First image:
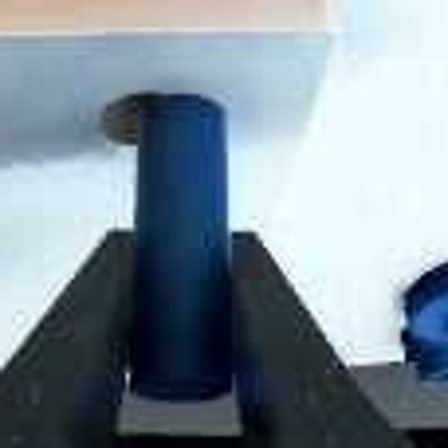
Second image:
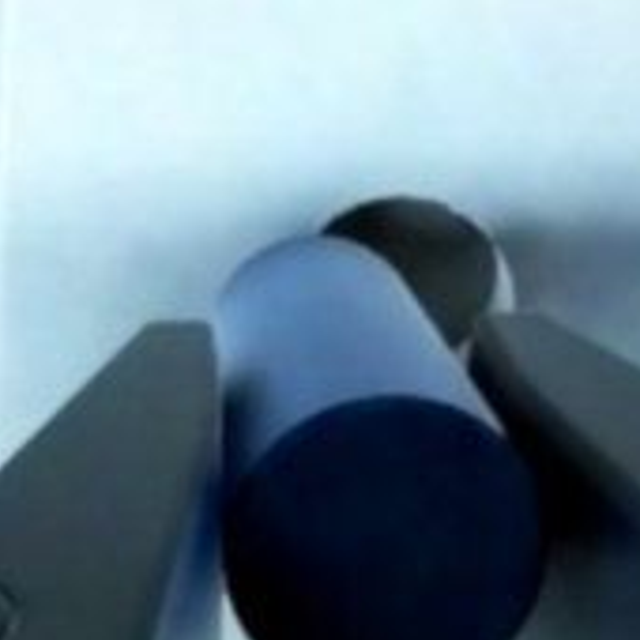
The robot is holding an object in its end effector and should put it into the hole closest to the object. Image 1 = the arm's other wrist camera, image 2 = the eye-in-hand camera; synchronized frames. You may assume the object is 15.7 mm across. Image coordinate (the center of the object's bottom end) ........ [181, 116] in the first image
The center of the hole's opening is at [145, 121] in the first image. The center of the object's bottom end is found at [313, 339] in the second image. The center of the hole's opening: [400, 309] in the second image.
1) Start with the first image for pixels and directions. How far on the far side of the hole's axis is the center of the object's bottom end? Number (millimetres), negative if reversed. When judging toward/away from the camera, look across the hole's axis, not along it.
-2
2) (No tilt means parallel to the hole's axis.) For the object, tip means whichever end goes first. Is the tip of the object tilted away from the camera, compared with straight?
No
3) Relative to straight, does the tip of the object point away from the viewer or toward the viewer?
toward
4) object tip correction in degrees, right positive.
-5
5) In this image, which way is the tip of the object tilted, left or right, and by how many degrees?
Right, 5 degrees
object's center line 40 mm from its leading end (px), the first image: [181, 335]
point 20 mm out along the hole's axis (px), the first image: [152, 220]
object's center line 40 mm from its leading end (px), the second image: [369, 501]
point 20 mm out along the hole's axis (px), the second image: [411, 383]
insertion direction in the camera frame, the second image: [0.12, -0.16, 0.98]
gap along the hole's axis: 1 mm
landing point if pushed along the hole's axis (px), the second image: [313, 335]
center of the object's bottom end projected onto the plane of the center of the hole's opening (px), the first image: [181, 111]
